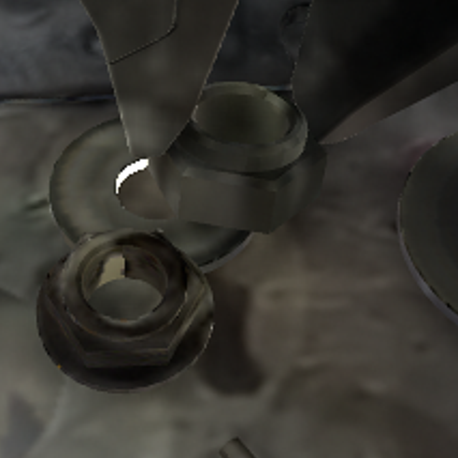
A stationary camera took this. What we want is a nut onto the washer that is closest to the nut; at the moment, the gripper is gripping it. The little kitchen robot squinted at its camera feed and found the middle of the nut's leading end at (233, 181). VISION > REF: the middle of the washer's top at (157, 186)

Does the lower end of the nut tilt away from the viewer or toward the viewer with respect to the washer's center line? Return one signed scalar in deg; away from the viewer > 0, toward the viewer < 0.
-12.3

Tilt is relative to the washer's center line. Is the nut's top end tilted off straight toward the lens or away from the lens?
Away from the lens, 12.3 degrees.

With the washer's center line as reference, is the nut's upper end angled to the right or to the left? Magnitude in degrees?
2.3° right

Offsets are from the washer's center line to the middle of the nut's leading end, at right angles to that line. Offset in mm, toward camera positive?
2.8 mm

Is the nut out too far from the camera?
No

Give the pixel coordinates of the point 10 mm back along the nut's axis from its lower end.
(242, 116)

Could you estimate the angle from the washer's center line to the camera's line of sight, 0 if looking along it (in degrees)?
41.8

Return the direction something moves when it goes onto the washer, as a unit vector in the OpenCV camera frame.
[-0.09, 0.61, 0.79]

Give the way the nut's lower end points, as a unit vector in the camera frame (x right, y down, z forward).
[-0.13, 0.76, 0.64]

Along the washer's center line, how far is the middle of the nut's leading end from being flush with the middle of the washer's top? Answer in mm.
5.3 mm

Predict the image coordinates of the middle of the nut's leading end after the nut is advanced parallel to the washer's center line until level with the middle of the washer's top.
(230, 207)
